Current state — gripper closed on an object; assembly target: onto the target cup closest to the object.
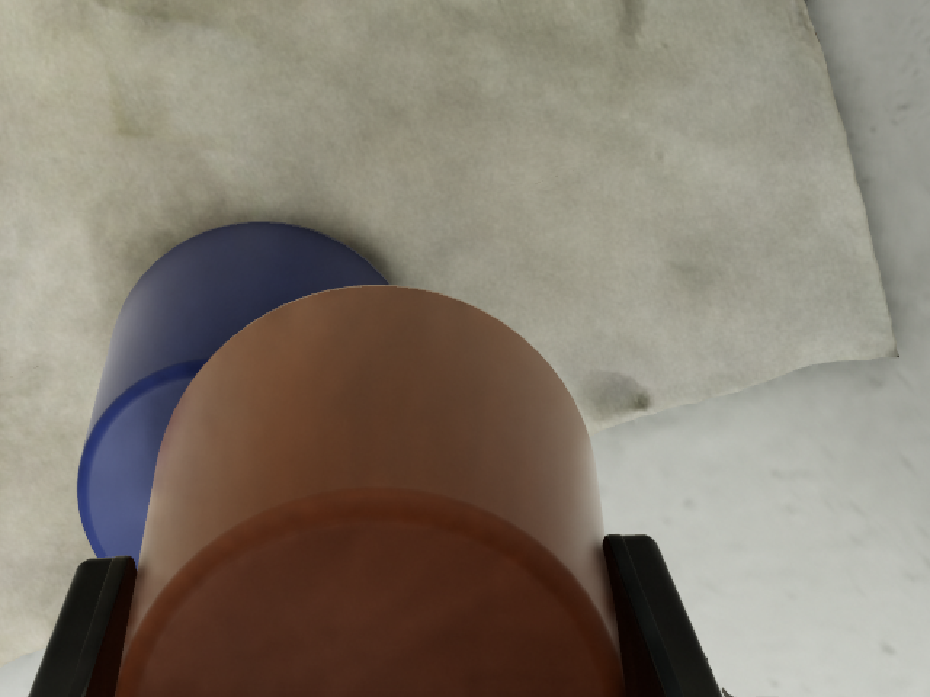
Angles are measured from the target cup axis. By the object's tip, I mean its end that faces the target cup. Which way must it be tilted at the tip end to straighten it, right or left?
left
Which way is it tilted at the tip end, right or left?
right
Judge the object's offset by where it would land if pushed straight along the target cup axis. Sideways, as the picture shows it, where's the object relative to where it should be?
Too far right
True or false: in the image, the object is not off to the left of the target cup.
True
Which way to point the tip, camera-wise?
Toward the camera.
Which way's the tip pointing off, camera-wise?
Away from the camera.
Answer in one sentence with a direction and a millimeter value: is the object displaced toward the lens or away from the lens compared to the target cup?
It is displaced 7.1 mm toward the lens.
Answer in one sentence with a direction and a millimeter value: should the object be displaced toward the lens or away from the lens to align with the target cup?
It should be displaced 7.1 mm away from the lens.
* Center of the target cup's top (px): (224,501)
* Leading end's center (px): (379,500)
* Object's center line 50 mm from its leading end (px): (376,616)
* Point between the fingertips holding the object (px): (377,585)
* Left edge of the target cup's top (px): (76,481)
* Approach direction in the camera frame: [-0.08, -0.27, 0.96]
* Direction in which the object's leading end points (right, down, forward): [-0.07, -0.17, 0.98]
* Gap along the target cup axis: 6.2 mm
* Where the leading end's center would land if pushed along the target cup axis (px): (379,487)
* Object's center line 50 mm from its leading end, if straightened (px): (381,653)
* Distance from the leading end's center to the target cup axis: 28.2 mm
